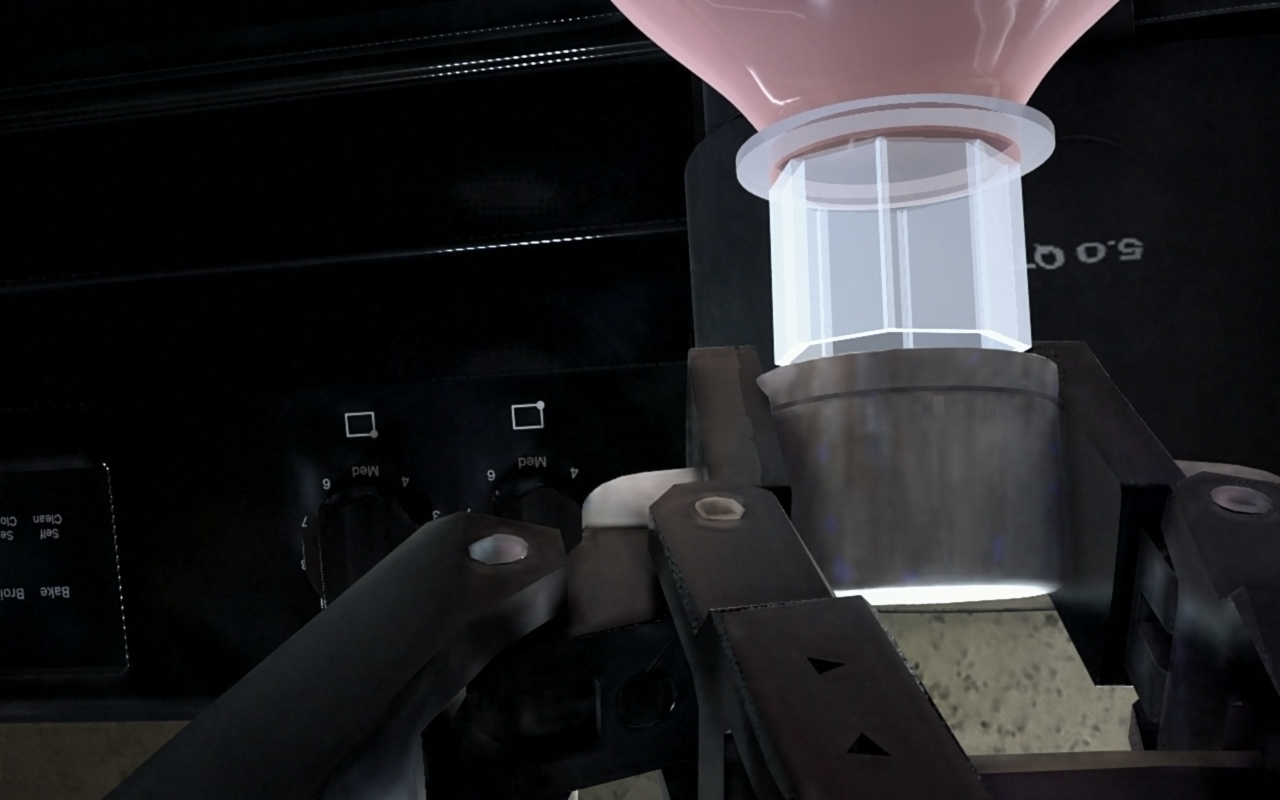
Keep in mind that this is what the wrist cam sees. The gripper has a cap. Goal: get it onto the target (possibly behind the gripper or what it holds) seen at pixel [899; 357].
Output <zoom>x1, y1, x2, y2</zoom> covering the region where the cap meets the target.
<zoom>720, 150, 1210, 640</zoom>
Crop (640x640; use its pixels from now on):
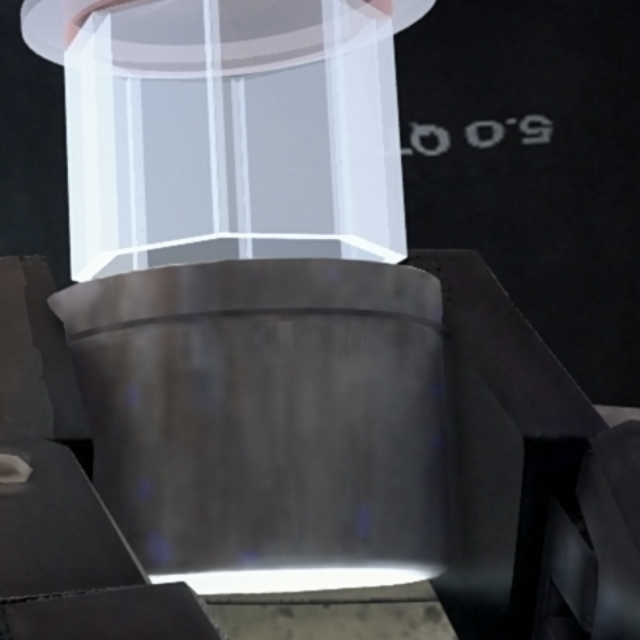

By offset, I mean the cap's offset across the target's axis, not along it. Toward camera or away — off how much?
1.7 mm away from the camera.

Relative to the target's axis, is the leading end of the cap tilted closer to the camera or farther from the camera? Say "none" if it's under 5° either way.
none

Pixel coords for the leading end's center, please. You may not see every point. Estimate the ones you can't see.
[236, 294]

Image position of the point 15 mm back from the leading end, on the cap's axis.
[248, 477]

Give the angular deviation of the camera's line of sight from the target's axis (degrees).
78

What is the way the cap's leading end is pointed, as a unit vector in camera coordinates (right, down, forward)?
[-0.03, -0.98, 0.20]

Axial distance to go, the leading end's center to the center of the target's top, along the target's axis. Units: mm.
1.6 mm

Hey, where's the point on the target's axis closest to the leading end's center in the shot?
[235, 290]

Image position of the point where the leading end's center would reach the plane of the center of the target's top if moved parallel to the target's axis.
[235, 275]

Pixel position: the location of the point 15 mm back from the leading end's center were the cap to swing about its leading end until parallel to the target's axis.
[247, 478]
